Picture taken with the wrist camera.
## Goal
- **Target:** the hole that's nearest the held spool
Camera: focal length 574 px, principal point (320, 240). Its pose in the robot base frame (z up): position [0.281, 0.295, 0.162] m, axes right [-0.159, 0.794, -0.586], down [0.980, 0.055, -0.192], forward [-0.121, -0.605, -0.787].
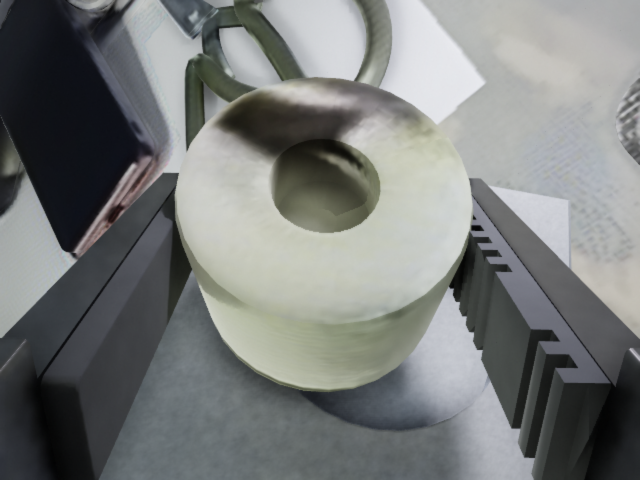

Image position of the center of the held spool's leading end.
(321, 279)
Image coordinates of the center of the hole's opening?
(383, 307)
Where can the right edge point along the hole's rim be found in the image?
(507, 323)
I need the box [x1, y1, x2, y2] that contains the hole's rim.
[263, 212, 505, 429]
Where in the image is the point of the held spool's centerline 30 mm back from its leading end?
(325, 183)
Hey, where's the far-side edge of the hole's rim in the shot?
(391, 212)
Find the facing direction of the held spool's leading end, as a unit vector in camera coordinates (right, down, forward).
[-0.02, 0.50, 0.86]
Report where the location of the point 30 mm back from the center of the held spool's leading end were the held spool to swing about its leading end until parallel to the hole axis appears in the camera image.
(324, 169)
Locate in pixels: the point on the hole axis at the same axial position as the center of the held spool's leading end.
(387, 291)
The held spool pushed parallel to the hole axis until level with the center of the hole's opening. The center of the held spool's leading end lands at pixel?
(321, 296)
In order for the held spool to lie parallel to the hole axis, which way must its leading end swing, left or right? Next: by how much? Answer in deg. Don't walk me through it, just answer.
right, 0.9 deg
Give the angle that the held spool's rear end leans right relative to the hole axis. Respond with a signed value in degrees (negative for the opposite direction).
0.9
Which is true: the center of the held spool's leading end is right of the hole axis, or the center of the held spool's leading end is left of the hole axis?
left
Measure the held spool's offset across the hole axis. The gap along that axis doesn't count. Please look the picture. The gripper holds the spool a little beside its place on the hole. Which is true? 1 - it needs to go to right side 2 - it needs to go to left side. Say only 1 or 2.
1
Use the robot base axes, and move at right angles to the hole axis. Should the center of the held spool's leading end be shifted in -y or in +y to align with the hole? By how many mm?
+y, 10.4 mm
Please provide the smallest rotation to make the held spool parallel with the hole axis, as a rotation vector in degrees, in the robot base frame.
[1, -4, 3]
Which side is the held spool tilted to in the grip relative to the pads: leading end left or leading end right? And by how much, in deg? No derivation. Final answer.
right, 0.2 deg
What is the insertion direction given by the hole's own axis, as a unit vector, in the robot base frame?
[0.47, -0.47, -0.75]
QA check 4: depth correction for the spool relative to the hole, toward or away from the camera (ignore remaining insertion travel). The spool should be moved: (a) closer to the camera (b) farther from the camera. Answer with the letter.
a
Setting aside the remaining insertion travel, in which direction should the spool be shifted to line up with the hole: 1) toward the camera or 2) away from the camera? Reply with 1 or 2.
1
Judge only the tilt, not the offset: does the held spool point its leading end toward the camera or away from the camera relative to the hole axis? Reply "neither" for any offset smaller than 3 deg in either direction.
away
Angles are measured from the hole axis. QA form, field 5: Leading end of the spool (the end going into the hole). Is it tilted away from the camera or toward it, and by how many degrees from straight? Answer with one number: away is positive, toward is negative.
4.8°
